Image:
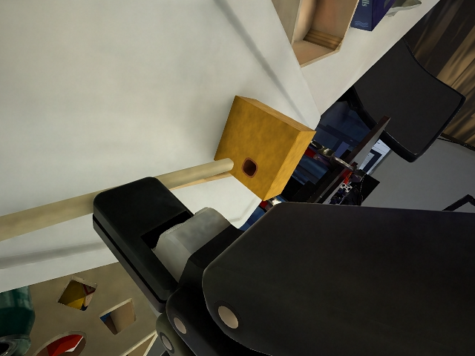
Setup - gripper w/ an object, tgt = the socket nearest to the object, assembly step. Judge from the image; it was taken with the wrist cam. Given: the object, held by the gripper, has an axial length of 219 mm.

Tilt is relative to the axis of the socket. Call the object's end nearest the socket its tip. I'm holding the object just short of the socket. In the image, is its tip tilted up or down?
Up
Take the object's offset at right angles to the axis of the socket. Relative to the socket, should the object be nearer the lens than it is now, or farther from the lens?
Farther
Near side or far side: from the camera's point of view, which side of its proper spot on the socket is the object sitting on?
Near side
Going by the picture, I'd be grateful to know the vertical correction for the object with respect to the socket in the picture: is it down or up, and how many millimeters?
Down, 4.8 mm
